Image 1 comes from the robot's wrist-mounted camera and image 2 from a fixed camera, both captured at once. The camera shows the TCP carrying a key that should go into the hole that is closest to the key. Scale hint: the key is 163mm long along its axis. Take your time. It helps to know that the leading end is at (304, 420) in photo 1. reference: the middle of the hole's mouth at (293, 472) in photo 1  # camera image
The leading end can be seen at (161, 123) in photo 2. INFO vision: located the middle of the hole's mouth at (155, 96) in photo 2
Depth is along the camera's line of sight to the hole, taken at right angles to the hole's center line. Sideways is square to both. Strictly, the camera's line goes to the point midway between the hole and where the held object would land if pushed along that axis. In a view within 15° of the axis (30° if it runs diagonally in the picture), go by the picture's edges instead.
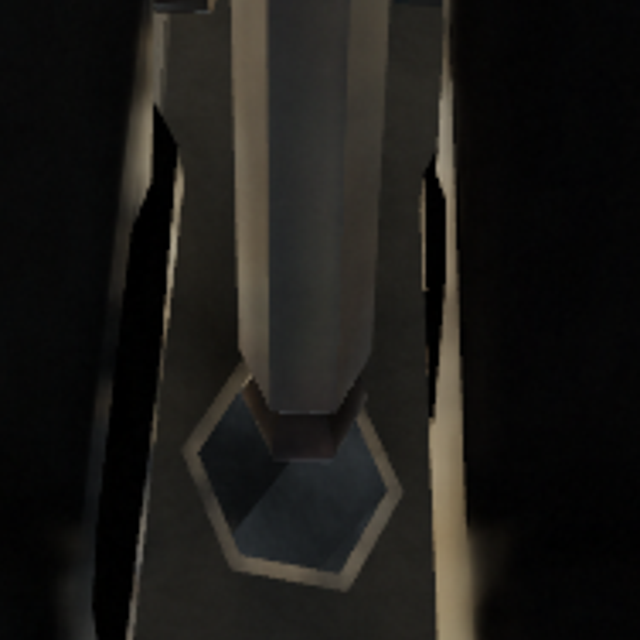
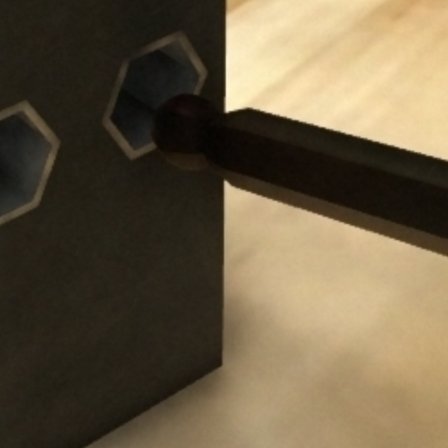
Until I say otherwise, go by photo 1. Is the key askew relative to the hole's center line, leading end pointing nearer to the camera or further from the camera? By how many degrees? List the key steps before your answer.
Leading end at (304, 420)
50 mm back along its center line: (317, 44)
If it were straight, that would be at (595, 51)
The difference has a component of 138.2 px nearer to the camera
At about 12.56 px/mm, that's 138.2 / 12.56 = 11.0 mm
Its rear end leans asin(11.0 / 50) = 13° that way, so its leading end points further from the camera
Final answer: further, 13°
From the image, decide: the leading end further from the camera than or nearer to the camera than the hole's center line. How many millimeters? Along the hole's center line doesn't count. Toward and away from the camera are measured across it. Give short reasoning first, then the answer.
Photo 1: leading end at (304, 420), hole at (293, 472)
Photo 2: leading end at (161, 123), hole at (155, 96)
Let g be the gap along the axis, d the offset away from photo 1's camera, and s the offset to the right in photo 1
s ≈ -1.7 mm
In photo 1 it looks 3.3 mm out along the axis: 0.55 g + 0.84 d + 0.01 s = 3.3
In photo 2 it looks 2.6 mm out along the axis: 0.77 g + 0.18 d - 0.62 s = 2.6
Solving: g = 1.3 mm, d = 3.1 mm
Final answer: further, 3.1 mm
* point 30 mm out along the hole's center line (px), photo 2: (342, 223)
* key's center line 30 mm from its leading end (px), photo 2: (403, 197)
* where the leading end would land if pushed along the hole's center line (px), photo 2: (155, 119)
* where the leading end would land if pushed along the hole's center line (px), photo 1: (298, 428)
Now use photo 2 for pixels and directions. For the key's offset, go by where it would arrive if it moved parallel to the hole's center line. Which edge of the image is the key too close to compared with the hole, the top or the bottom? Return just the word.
bottom
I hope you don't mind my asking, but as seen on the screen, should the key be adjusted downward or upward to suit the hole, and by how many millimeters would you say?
Upward, 2.5 mm
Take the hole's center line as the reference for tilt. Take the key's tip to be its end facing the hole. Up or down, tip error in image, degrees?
Down 17°
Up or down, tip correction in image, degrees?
Up 17°
